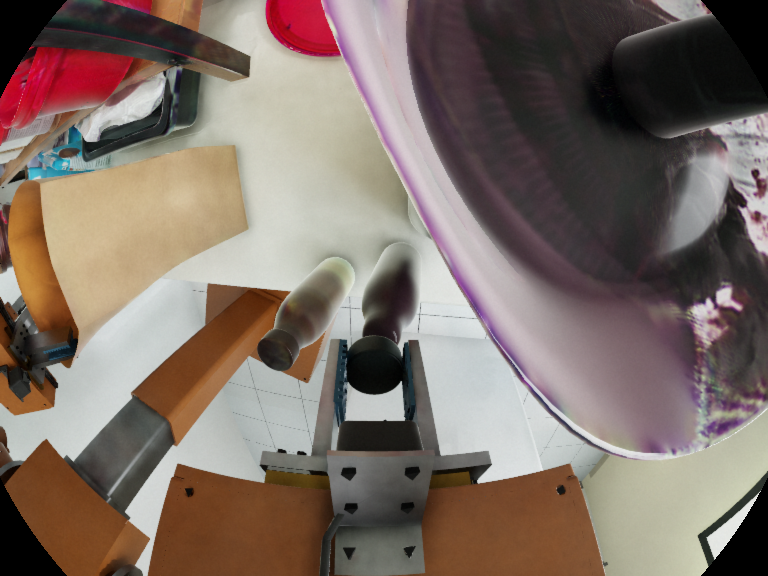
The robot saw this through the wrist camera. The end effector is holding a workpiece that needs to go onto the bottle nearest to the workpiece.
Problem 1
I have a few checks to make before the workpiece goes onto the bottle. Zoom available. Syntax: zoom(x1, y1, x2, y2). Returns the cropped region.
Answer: zoom(310, 290, 430, 410)
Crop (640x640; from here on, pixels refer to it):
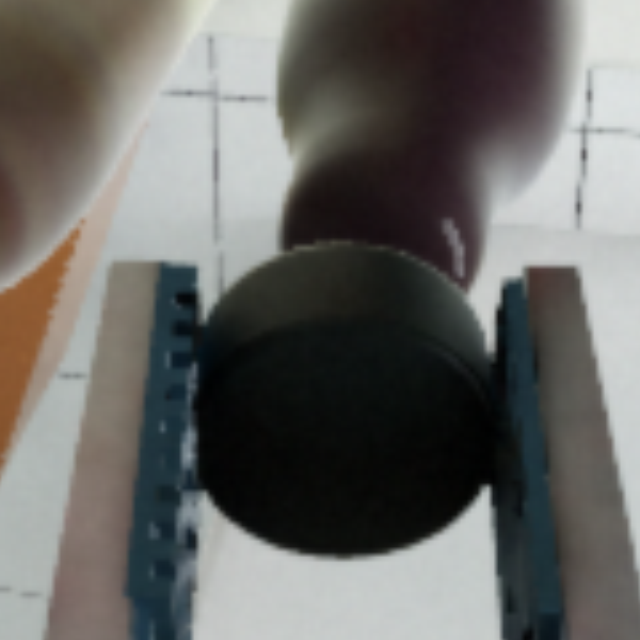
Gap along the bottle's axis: 27.9 mm
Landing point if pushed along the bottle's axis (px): [379, 229]
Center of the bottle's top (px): [372, 272]
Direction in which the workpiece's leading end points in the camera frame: [-0.04, -0.38, 0.92]
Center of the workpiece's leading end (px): [342, 363]

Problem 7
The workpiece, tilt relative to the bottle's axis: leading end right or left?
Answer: Left

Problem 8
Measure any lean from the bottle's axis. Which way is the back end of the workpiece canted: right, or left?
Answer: It's canted right.
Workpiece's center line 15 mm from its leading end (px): [343, 451]

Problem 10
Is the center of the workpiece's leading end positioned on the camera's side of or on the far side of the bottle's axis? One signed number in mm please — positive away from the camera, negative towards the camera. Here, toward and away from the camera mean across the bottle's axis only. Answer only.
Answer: -6.5

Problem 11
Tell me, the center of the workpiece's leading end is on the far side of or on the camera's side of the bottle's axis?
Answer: Camera's side
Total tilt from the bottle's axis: 10°
